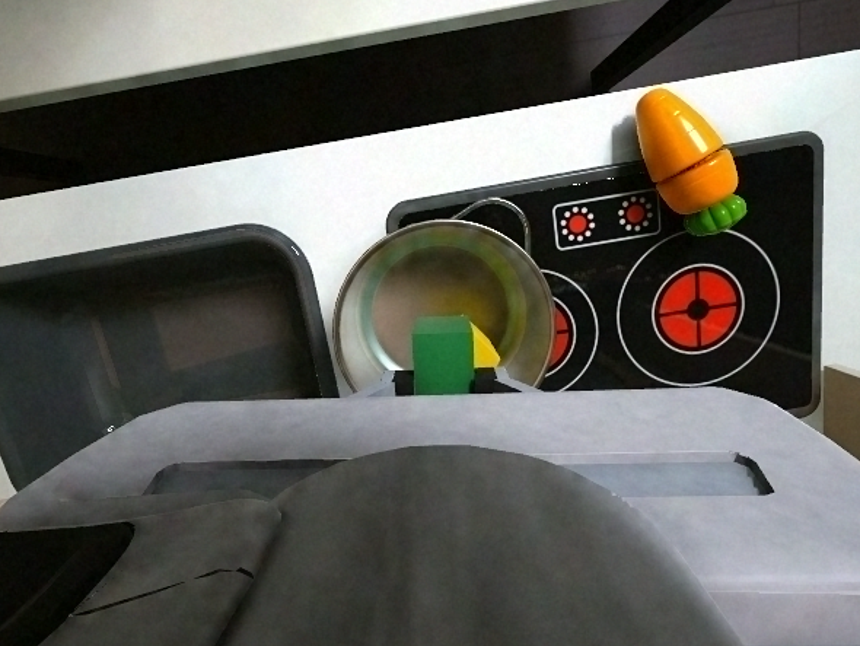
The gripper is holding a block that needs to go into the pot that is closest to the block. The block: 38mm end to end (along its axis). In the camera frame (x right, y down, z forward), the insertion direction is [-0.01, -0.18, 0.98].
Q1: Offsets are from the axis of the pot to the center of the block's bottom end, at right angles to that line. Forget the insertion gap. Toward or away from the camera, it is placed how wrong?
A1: Too far away from the camera

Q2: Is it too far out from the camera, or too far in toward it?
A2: Too far out from the camera, 7 mm.

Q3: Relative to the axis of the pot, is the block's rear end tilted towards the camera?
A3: yes

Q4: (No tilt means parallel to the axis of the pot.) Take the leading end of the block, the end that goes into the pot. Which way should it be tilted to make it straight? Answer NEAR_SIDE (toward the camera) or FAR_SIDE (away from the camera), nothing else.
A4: NEAR_SIDE

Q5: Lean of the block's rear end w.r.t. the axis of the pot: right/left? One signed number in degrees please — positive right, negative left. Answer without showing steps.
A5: -2.7

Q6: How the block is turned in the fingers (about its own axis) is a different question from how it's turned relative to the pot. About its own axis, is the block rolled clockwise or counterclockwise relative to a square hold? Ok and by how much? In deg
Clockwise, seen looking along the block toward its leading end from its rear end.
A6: clockwise, 0.1°

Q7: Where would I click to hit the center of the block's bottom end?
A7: (444, 351)

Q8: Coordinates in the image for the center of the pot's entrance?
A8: (445, 334)

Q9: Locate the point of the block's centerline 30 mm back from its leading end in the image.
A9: (444, 369)

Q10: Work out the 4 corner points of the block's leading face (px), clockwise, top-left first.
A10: (417, 317), (467, 315), (470, 384), (420, 385)

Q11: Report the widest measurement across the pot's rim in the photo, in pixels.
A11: 213 px

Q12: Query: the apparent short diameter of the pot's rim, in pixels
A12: 205 px

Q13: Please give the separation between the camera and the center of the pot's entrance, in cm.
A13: 21.7 cm

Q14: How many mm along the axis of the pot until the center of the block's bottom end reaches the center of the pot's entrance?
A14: Can't tell exactly from this far: about 2 to 25 mm. A closer look would help.

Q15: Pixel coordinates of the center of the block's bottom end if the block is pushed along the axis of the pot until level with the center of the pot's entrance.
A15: (443, 347)
